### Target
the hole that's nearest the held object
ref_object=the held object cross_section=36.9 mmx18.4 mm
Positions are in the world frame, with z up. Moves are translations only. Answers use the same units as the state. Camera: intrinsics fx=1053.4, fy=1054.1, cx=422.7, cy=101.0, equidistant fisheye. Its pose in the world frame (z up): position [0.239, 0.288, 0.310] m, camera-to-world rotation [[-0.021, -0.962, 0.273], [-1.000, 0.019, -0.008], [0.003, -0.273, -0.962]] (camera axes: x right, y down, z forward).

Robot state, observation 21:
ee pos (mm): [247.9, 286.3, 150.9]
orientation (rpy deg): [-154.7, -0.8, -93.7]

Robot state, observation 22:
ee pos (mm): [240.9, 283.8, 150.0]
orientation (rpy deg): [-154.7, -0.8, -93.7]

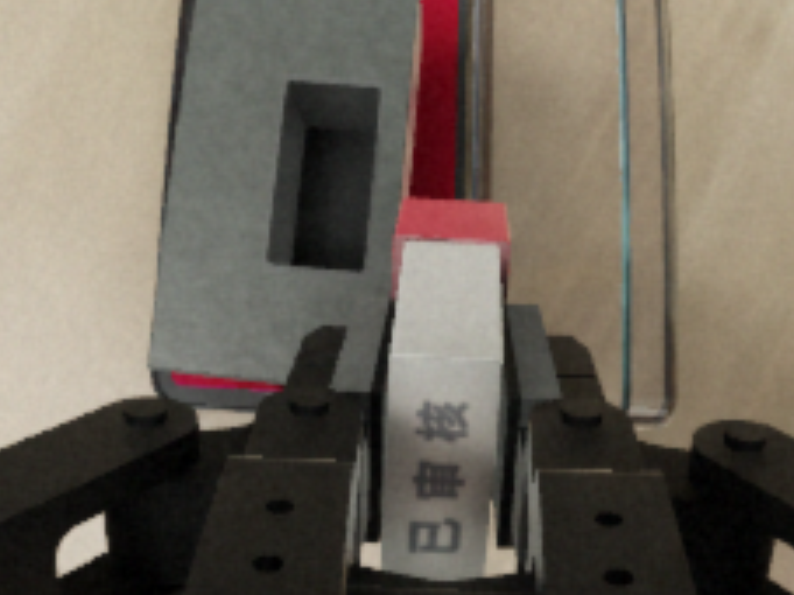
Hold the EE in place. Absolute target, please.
[240.9, 283.8, 150.0]
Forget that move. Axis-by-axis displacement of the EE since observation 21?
[-7.0, -2.5, -0.9]
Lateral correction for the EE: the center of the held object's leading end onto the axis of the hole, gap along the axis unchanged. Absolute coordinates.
[268.0, 307.7, 150.0]
